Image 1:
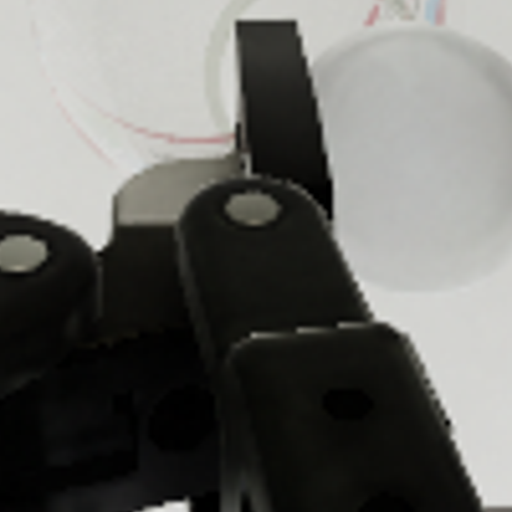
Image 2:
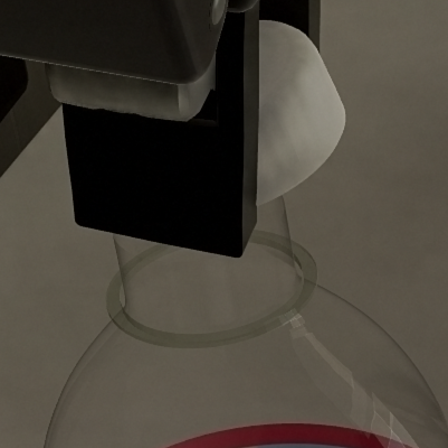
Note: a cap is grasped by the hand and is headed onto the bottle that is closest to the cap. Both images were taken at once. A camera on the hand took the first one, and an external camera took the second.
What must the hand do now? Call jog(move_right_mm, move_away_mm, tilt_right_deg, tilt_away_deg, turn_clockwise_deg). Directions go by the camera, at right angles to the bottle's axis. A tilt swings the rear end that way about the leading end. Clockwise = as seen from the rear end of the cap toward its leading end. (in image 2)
jog(-6.8, -3.7, 13, 3, 0)
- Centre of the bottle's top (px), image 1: [339, 94]
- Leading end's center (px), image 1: [406, 149]
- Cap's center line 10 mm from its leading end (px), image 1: [421, 160]
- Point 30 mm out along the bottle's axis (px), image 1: [419, 177]
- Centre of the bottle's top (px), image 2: [197, 215]
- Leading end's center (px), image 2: [240, 152]
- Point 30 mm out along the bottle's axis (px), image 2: [157, 4]
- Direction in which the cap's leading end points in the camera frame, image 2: [0.43, 0.80, 0.42]
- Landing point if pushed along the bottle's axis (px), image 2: [247, 192]
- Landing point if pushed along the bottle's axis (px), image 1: [390, 134]

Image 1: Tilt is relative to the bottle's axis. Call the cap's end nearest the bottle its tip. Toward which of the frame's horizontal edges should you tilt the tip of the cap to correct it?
Toward the top edge
